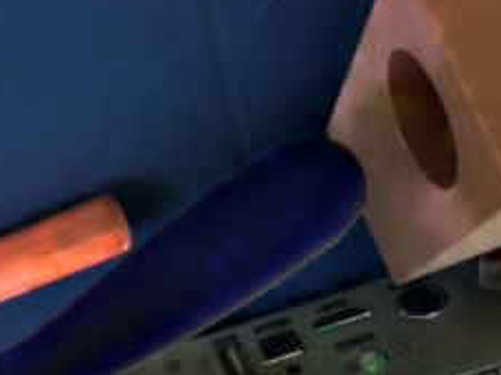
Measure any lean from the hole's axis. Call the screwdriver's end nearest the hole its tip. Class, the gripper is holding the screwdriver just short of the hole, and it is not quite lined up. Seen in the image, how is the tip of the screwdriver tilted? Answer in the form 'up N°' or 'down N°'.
up 13°
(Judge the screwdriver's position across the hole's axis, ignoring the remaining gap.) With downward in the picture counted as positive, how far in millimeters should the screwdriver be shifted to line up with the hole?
-1.9 mm
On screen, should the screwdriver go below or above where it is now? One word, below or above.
above
